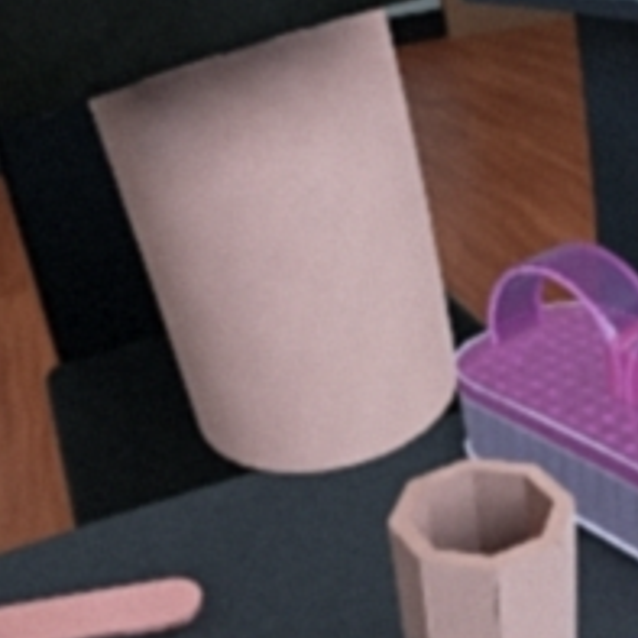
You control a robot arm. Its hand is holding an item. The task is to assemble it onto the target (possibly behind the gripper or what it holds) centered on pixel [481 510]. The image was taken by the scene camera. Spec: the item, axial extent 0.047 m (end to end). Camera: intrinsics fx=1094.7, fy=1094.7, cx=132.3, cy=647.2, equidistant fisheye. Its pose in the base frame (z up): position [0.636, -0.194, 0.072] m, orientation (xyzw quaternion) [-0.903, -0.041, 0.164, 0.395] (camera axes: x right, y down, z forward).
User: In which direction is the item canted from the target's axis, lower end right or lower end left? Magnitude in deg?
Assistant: 2° right
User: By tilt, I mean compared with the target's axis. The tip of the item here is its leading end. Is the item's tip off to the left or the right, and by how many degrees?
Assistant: The right, 2°
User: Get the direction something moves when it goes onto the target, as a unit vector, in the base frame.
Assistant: [0.00, 0.00, -1.00]
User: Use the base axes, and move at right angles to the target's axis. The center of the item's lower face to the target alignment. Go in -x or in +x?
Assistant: +x
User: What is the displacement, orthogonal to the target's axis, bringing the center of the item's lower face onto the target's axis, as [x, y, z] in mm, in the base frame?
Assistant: [9.7, -0.1, 0.0]
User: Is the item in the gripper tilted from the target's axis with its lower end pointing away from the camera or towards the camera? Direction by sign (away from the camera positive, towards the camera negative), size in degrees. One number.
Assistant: 6
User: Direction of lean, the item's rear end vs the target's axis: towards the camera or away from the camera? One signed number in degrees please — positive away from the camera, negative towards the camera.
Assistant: -6
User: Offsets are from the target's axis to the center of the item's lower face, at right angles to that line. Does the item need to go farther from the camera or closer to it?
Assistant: Closer to the camera, by 0.9 mm.
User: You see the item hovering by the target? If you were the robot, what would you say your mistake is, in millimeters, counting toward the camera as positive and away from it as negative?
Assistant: -0.9 mm
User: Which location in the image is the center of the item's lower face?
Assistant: [325, 386]
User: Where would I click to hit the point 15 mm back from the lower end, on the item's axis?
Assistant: [274, 190]
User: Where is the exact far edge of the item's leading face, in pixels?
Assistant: [320, 318]
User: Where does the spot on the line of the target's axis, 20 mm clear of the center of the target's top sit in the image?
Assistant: [452, 254]
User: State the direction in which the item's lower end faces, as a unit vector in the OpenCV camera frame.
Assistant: [0.30, 0.65, 0.69]
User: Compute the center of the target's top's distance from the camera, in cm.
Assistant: 8.0 cm
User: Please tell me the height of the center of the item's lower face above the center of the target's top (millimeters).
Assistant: 11.3
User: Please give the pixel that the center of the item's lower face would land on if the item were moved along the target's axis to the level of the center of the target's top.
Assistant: [350, 519]
